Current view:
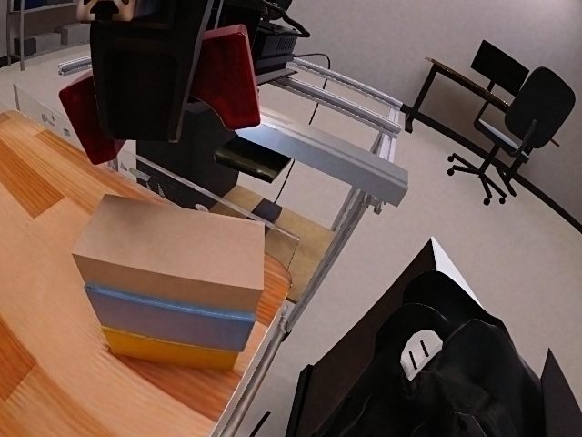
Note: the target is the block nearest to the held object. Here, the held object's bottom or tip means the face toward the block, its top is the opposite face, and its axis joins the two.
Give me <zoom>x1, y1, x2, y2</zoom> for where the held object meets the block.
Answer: <zoom>20, 0, 380, 360</zoom>
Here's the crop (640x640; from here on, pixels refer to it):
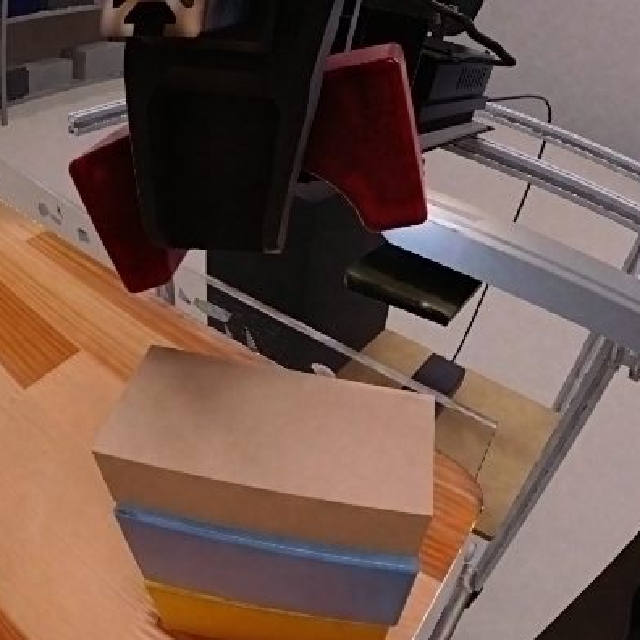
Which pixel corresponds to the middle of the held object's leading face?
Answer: (278, 225)
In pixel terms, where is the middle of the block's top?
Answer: (270, 421)
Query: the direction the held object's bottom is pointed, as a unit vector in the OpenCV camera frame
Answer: [0.10, 0.72, 0.69]
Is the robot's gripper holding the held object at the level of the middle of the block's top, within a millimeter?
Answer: No
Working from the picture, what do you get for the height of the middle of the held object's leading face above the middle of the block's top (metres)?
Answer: 0.021 m
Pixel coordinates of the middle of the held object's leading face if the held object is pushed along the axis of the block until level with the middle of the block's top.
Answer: (271, 310)
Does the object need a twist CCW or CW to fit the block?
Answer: It needs a 5° twist CW.
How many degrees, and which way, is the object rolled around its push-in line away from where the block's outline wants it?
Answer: 5° counterclockwise.
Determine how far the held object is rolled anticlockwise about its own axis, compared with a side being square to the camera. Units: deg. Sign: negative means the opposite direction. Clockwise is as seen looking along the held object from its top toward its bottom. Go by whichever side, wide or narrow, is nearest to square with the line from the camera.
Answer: -18
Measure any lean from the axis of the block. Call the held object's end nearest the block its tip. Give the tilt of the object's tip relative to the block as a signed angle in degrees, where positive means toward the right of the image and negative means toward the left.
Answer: +22°
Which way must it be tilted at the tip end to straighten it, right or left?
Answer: left
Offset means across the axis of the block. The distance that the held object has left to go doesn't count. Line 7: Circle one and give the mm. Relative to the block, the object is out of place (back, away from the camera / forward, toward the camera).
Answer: Back, away from the camera, 33 mm
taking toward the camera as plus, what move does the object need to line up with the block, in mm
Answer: +33 mm
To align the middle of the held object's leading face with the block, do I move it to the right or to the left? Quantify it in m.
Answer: 0.000 m
